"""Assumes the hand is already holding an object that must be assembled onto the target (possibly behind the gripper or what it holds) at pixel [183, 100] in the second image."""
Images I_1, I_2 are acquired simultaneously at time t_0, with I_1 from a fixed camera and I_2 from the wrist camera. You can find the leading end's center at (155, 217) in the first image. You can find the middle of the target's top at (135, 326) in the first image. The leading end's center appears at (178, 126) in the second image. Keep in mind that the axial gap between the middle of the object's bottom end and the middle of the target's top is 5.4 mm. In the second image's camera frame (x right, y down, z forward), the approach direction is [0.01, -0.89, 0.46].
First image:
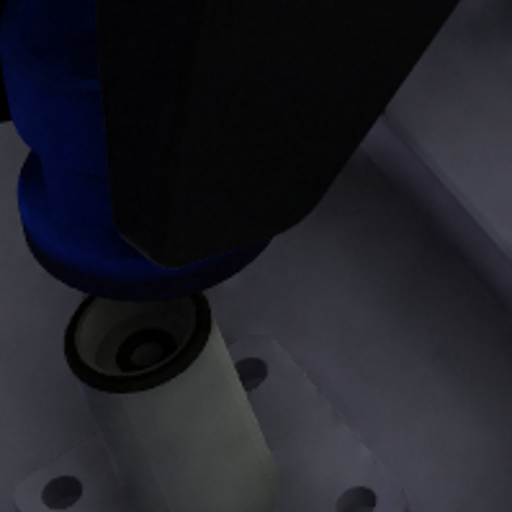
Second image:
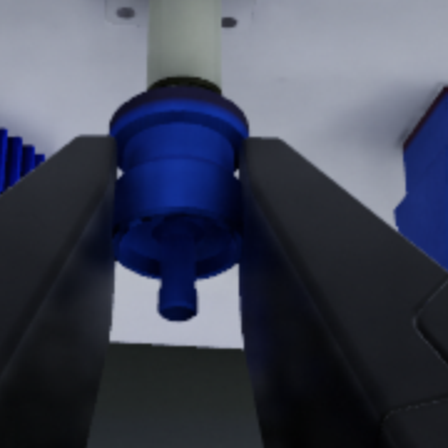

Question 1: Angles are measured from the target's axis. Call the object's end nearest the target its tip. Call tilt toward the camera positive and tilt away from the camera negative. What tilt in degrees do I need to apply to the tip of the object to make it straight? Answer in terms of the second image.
+10°
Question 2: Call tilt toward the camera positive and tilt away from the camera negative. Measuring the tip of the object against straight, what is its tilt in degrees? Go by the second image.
-10°
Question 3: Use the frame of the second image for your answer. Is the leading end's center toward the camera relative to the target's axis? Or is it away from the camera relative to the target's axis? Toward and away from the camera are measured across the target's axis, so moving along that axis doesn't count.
toward
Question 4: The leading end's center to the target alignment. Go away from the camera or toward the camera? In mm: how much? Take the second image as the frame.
3.8 mm away
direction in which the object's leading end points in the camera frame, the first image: [0.09, 0.76, 0.65]
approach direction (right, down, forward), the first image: [0.22, 0.66, 0.72]
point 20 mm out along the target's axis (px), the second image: (183, 270)
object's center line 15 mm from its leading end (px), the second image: (177, 247)
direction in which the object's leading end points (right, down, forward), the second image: [0.02, -0.79, 0.61]
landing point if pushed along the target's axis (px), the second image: (179, 82)
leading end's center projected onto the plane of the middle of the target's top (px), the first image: (181, 280)
